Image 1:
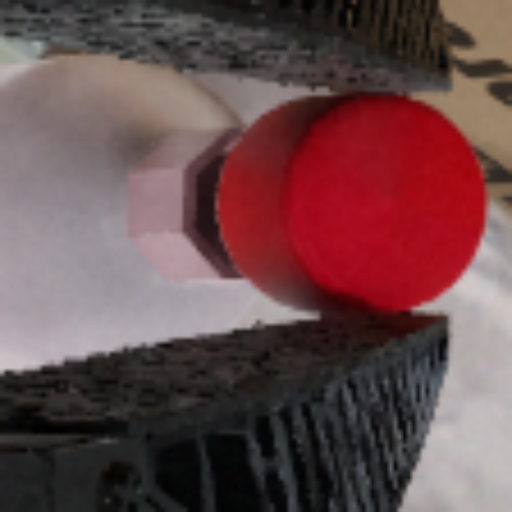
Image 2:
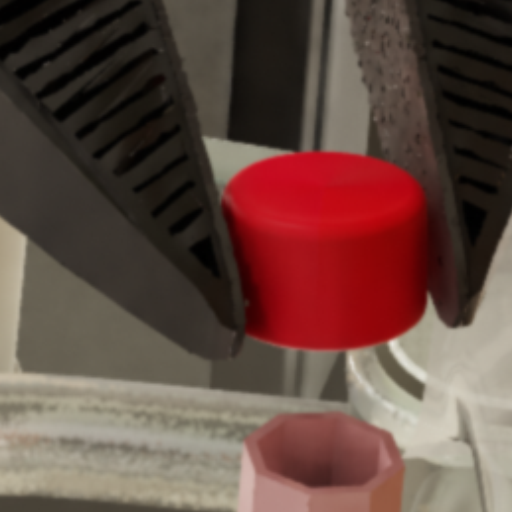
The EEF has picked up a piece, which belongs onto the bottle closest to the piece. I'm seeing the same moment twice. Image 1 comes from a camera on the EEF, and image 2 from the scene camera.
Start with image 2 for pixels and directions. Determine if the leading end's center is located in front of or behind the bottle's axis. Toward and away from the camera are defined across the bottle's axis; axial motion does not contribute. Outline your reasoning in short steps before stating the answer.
Image 2: leading end at (322, 311), bottle at (325, 452)
Image 1: leading end at (320, 205), bottle at (256, 204)
Let g be the gap along the axis, d the offset away from image 2's camera, and s the offset to the right in image 2
s ≈ -1.7 mm
In image 2 it looks 16.0 mm out along the axis: 0.85 g + 0.53 d = 16.0
In image 1 it looks 6.4 mm out along the axis: 0.53 g - 0.78 d + 0.32 s = 6.4
Solving: g = 17.1 mm, d = 2.7 mm
Final answer: Behind

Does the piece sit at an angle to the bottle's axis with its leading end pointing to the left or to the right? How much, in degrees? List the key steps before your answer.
Leading end at (322, 311)
10 mm back along its center line: (323, 231)
If it were straight, that would be at (328, 235)
The difference has a component of 4.8 px to the left
At about 8.82 px/mm, that's 4.8 / 8.82 = 0.5 mm
Its tail end leans asin(0.5 / 10) = 3° that way, so its leading end points to the right
Final answer: Right, 3°

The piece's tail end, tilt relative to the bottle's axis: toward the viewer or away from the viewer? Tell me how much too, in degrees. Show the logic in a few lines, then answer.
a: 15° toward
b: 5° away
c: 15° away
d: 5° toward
If it were straight, the piece would be seen about 60° from end-on
It's seen about 65° from end-on
Its tail end leans 65 - 60 = 5° away from the viewer, so its leading end points toward the viewer
Final answer: b
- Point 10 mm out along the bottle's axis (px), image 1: (308, 201)
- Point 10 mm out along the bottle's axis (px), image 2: (331, 378)
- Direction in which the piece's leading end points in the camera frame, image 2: [-0.03, 0.90, 0.43]
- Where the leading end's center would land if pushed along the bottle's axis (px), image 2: (312, 438)
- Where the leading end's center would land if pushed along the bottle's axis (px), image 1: (231, 210)
